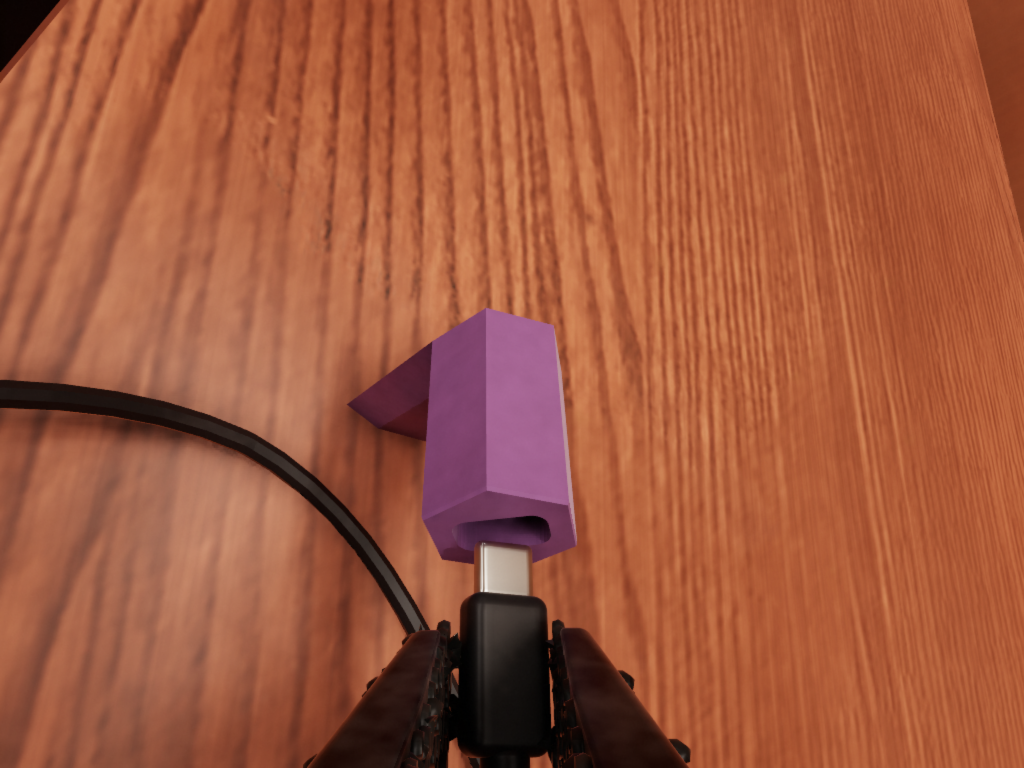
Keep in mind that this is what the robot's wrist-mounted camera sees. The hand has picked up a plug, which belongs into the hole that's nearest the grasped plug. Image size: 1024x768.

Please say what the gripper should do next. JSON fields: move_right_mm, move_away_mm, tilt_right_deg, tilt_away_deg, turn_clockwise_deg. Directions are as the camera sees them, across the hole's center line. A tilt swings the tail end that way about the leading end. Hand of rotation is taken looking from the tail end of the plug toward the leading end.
{"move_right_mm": -0.2, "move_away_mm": 0.0, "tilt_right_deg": 1, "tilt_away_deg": -13, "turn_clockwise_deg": -34}

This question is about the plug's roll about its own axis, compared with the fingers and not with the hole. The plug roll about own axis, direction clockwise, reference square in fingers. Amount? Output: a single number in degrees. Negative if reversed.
25

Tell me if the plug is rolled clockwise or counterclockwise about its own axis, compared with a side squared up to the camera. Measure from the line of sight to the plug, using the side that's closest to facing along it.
Clockwise
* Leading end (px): (503, 543)
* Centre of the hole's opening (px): (501, 533)
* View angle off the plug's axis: 74°
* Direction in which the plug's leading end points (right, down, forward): [-0.01, -0.88, 0.47]
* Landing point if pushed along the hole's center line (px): (503, 533)
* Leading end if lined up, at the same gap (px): (502, 543)
